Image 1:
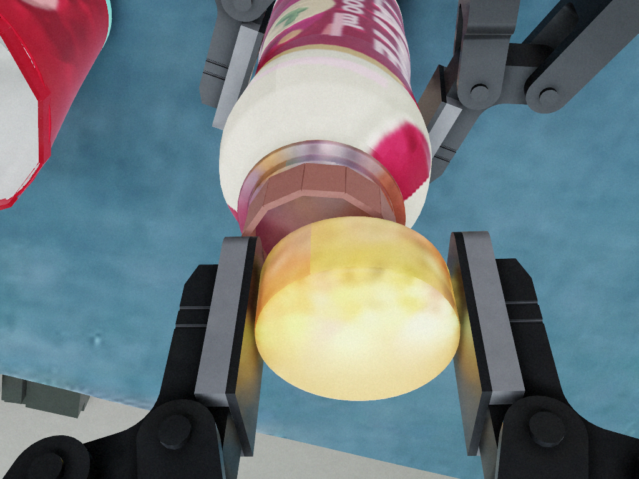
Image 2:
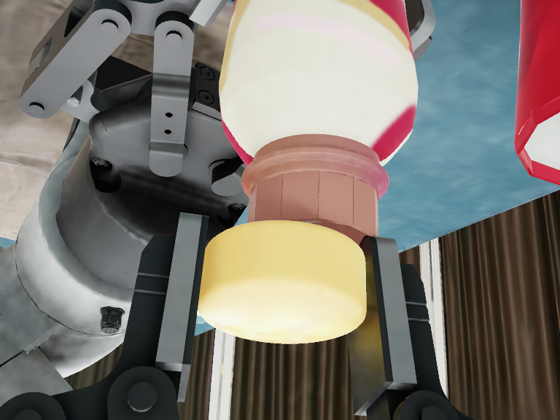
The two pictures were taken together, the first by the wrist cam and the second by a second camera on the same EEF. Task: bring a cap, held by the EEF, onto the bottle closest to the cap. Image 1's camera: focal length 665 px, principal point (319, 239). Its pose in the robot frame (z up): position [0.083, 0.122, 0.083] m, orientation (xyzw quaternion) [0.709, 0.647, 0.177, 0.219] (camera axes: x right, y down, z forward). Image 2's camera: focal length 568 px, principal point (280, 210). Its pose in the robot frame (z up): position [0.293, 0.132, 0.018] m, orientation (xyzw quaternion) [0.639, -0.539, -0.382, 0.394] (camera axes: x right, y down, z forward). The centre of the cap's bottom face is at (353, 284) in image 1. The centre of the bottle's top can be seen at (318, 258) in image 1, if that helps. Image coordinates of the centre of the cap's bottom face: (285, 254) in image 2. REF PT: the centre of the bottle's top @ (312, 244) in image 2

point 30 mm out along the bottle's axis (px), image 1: (312, 357)
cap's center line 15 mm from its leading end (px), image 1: (354, 339)
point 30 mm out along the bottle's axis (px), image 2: (306, 366)
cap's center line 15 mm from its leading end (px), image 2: (283, 313)
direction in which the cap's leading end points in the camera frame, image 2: [0.04, -0.86, 0.51]
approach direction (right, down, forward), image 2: [0.06, -0.91, 0.40]
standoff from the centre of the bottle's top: 4.5 mm
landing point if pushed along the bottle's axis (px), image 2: (286, 236)
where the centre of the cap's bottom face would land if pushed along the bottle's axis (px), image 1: (353, 271)

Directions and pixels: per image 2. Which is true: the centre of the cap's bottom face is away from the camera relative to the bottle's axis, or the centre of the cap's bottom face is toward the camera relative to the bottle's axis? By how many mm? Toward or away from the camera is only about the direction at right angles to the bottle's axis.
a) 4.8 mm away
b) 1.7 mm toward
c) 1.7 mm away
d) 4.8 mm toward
d

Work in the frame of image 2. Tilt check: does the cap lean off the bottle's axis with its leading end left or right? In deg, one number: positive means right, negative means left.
-1.4

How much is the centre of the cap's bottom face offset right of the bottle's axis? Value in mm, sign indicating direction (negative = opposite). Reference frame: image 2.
-6.3

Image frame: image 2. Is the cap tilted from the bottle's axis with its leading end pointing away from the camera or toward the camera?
away

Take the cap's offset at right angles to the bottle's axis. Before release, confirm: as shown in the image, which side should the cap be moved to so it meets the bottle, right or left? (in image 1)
Left

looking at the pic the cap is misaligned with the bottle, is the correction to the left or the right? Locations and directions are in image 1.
to the left

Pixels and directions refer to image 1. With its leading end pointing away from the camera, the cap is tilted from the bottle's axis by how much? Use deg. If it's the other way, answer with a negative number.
-7.1

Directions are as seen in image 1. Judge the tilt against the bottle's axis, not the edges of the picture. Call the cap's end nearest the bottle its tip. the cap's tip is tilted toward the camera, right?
yes
